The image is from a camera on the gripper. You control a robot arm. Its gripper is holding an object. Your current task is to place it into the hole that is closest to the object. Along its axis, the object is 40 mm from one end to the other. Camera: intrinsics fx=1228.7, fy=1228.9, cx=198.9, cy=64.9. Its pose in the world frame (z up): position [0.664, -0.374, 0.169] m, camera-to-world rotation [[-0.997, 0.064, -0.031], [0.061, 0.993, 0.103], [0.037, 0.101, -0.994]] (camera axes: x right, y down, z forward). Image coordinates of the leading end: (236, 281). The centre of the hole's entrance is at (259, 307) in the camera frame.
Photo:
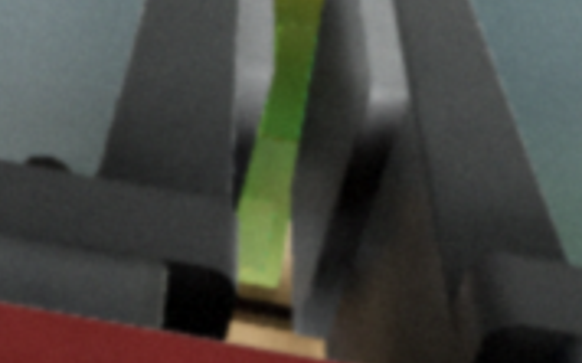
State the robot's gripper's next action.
Swing the object's rear end 11° toward the camera, pivoting on its leading end. Shift the object 0.0028 m right and 0.0023 m toward the camera. Then push it straight in.
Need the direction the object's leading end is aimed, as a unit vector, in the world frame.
[0.25, 0.95, 0.20]
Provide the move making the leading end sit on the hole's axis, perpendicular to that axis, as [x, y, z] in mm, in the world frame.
[-2.4, 0.6, 2.7]
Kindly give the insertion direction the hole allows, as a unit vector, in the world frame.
[0.26, 0.97, 0.00]
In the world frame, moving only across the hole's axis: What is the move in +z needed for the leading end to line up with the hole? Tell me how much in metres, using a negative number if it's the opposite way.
0.0027
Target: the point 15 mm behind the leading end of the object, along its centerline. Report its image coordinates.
(262, 136)
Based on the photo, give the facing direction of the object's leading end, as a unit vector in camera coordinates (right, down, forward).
[-0.18, 0.98, -0.11]
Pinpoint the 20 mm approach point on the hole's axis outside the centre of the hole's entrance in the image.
(300, 113)
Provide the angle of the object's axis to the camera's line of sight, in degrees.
87
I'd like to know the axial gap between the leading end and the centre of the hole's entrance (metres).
0.0015
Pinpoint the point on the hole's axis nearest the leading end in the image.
(262, 293)
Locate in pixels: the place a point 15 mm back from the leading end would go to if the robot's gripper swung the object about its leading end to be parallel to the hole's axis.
(266, 138)
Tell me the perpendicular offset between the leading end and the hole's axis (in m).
0.0037
